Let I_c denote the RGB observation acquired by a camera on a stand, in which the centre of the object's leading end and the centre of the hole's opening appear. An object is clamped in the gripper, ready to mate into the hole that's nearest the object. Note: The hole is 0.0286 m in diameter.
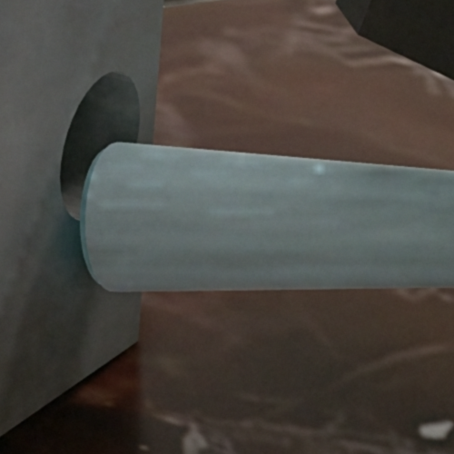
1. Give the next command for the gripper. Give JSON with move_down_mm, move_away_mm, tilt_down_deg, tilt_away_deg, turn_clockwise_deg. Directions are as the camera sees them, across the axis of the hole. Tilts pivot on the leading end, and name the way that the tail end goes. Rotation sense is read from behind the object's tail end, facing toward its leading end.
{"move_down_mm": -12.5, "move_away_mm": 0.3, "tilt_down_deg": 13, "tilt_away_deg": -2, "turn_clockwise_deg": 0}
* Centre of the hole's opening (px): (100, 146)
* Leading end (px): (101, 216)
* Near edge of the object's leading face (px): (72, 208)
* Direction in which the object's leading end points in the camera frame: [-0.91, -0.03, 0.41]
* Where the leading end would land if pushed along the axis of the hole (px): (81, 210)
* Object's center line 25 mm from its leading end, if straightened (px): (219, 252)
